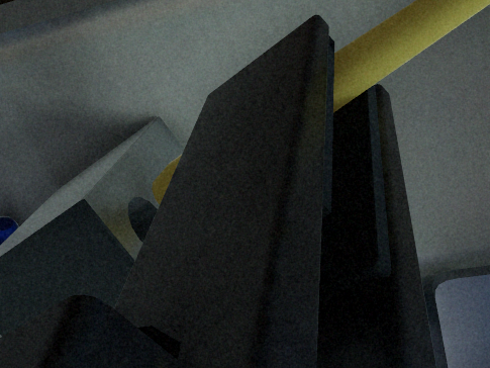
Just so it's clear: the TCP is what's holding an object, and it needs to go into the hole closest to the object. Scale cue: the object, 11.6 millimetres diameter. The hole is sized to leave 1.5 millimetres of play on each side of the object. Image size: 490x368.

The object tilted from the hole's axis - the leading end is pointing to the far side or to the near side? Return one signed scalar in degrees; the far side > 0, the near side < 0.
+7
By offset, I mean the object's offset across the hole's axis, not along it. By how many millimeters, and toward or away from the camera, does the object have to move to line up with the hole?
3.8 mm toward the camera.
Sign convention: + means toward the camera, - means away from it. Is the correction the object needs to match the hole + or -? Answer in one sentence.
The correction is +.
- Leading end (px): [160, 198]
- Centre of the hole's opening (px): [149, 224]
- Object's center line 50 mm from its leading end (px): [332, 82]
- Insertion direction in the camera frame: [-0.73, 0.51, 0.45]
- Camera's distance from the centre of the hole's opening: 14.4 cm
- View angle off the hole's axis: 59 degrees
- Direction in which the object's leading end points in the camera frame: [-0.67, 0.49, 0.55]
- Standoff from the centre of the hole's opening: 4.2 mm
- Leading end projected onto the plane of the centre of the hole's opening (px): [148, 206]
